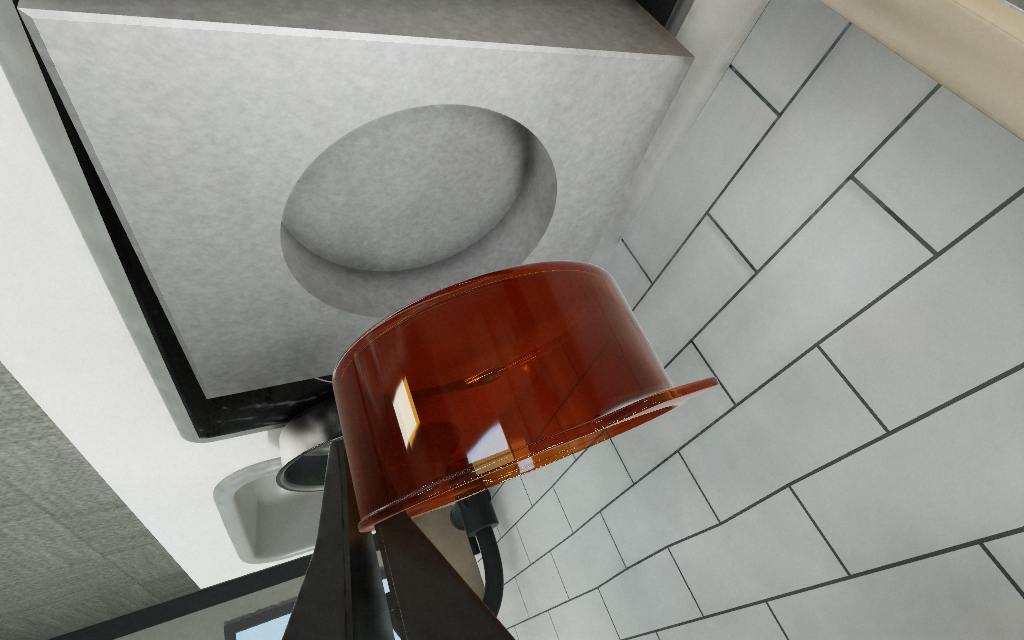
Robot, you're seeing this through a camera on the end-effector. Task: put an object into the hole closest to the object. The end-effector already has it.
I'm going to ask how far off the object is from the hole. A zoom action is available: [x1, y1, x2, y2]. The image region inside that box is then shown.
[190, 10, 780, 600]
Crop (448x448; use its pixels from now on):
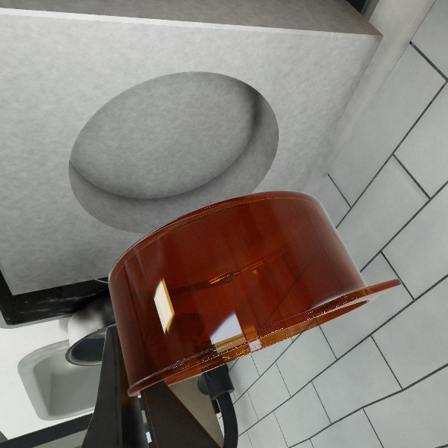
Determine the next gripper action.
Tilt the object's tail end 12 degrees to the near side, pivoting on its leading end. Move the object 1.2 mm left and 4.6 mm to the near side. Then push it straight in.
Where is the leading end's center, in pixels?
(218, 245)
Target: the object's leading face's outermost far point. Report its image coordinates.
(228, 269)
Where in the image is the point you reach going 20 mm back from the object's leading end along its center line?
(237, 296)
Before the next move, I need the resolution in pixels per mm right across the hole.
2.5
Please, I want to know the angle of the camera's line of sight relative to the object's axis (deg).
72
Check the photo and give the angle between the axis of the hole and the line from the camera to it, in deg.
47
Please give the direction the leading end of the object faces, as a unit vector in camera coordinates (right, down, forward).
[-0.36, -0.88, 0.31]
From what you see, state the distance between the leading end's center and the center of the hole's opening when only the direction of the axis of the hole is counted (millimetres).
37.2
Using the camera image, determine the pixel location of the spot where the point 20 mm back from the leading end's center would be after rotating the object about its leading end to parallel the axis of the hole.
(237, 292)
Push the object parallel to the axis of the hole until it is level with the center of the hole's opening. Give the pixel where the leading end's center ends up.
(188, 174)
